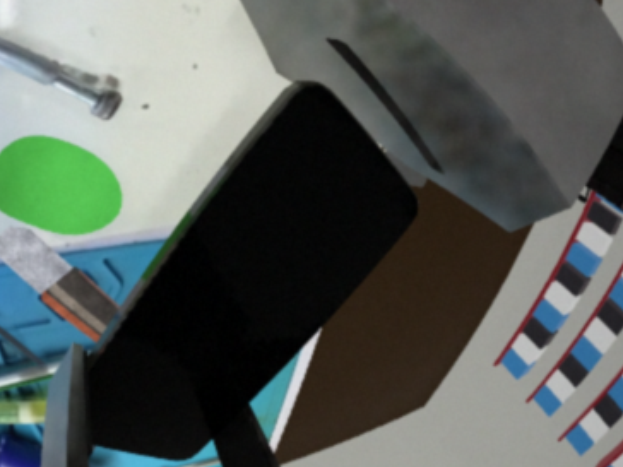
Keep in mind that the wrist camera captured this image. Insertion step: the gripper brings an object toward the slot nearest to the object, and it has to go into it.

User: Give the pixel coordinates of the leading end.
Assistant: (376, 145)
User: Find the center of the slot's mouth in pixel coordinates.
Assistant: (398, 115)
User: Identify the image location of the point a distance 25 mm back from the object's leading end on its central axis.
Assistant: (331, 199)
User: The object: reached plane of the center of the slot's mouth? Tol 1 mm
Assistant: No
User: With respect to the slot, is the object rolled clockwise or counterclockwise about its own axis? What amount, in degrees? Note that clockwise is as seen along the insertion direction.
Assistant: 5° counterclockwise
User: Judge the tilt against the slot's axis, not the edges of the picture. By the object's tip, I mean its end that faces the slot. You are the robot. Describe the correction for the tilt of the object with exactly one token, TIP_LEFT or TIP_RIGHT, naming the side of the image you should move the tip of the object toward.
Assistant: TIP_LEFT
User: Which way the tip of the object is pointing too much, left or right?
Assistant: It points too much to the right.
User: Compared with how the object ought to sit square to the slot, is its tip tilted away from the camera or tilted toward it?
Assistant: Away from the camera
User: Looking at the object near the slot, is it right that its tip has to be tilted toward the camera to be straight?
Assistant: Yes
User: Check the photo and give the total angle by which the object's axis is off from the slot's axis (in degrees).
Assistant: 4
